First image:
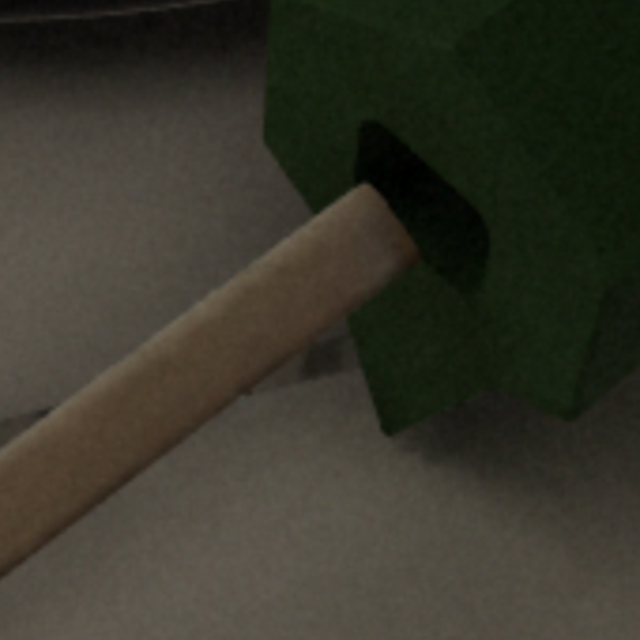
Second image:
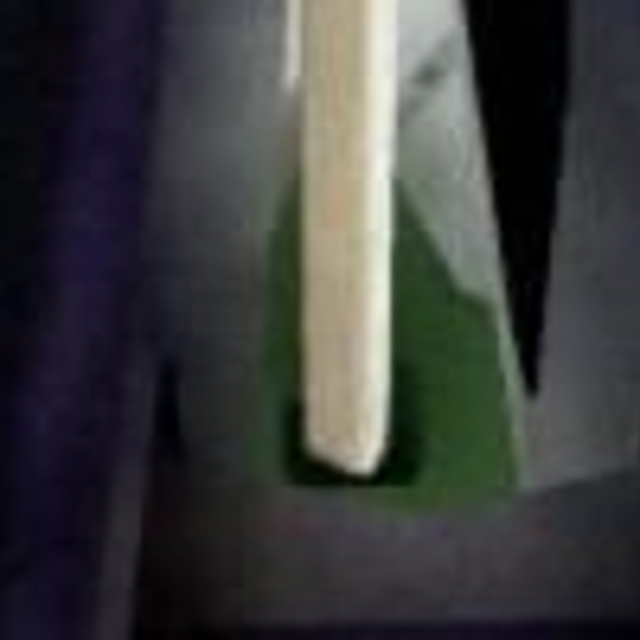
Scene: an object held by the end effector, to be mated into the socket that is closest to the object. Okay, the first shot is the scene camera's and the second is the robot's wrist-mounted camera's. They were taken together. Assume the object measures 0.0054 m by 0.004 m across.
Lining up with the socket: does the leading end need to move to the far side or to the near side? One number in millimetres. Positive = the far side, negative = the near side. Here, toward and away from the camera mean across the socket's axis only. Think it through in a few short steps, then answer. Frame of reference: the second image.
The second image: leading end at [346, 439], socket at [353, 424]
The first image: leading end at [383, 226], socket at [420, 209]
Let g be the gap along the axis, d the offset away from the second image's camera, and s the offset to the right in the second image
s ≈ -0.6 mm
In the second image it looks -1.0 mm out along the axis: 0.44 g + 0.9 d = -1.0
In the first image it looks 2.2 mm out along the axis: 0.9 g + 0.4 d + 0.14 s = 2.2
Solving: g = 3.9 mm, d = -3.0 mm
Final answer: 3.0
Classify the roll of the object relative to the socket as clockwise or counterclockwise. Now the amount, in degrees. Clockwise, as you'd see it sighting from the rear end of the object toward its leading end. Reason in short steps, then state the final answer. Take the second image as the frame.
Across its leading end, its midline runs from [312, 424] to [380, 454]
Matched to the socket, that would run from [308, 441] to [383, 438]
So it's rolled about 26° clockwise
Final answer: clockwise, 26°
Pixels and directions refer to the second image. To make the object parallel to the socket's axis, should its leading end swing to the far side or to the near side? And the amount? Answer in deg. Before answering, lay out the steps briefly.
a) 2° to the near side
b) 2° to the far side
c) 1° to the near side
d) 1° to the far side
If it were straight, the object would be seen about 26° from end-on
It's seen about 24° from end-on
Its rear end leans 26 - 24 = 2° to the near side, so its leading end points to the far side
Final answer: a
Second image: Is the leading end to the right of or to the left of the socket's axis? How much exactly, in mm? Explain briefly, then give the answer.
Leading end at [346, 439], socket at [353, 424]
Gap along the axis ≈ 3.9 mm
Pushed straight in, it lands at [346, 465]
Its miss has a component of 7.6 px left
Scale that way ≈ 13.52 px/mm
Offset = 7.6 / 13.52 = 0.6 mm
Final answer: left, 0.6 mm
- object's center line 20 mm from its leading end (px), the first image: [114, 428]
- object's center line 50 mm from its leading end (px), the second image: [347, 78]
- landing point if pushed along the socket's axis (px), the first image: [433, 188]
